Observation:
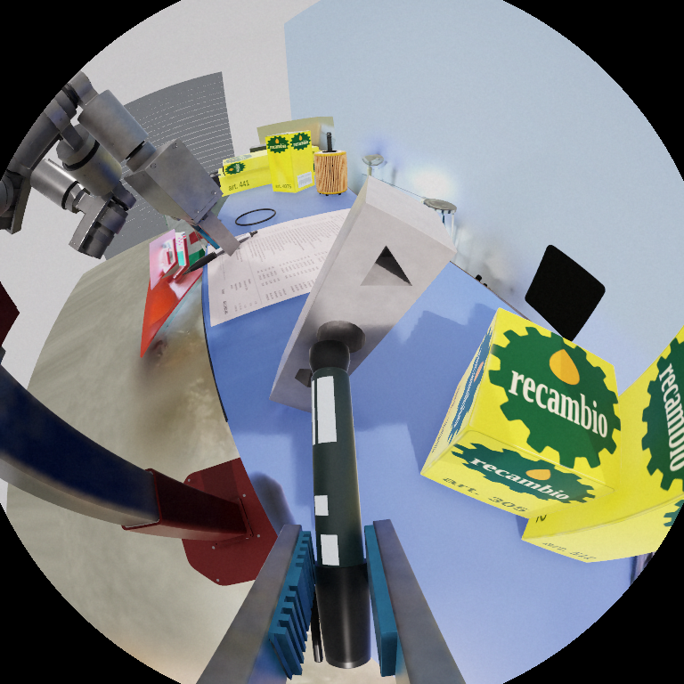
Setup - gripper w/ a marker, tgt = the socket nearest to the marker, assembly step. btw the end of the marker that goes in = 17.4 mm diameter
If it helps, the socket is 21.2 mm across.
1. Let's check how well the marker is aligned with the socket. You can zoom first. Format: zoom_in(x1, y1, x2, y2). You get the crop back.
zoom_in(240, 260, 480, 500)
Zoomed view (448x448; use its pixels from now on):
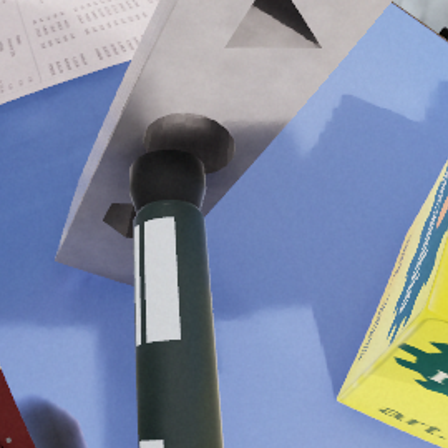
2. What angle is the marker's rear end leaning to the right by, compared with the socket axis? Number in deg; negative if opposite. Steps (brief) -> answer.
Leading end at x=166, y=163
50 mm back along its center line: x=176, y=379
If it were straight, that would be at x=128, y=372
The difference has a component of 49.2 px to the right
At about 5.3 px/mm, that's 49.2 / 5.3 = 9.3 mm
Its rear end leans asin(9.3 / 50) = 11° that way, so its leading end points to the left
Final answer: 11
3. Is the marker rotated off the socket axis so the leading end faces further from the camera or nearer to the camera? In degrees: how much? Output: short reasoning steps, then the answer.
If it were straight, the marker would be seen about 51° from end-on
It's seen about 57° from end-on
Its rear end leans 57 - 51 = 6° further from the camera, so its leading end points nearer to the camera
Final answer: nearer, 6°
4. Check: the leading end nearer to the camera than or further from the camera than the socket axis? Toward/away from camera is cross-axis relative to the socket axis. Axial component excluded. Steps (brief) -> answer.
Leading end at x=166, y=163, socket at x=188, y=146
Gap along the axis ≈ 1.3 mm
Pushed straight in, it lands at x=167, y=159
Its miss has a component of 16.8 px further from the camera
Scale that way ≈ 2.77 px/mm
Offset = 16.8 / 2.77 = 6.1 mm
Final answer: further
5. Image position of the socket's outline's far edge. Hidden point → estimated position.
x=183, y=174
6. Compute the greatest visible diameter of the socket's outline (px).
92 px
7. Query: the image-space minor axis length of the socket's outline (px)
61 px
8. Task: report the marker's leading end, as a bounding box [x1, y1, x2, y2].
[132, 144, 200, 181]
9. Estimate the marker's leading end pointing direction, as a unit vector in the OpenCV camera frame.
[-0.06, -0.82, 0.56]
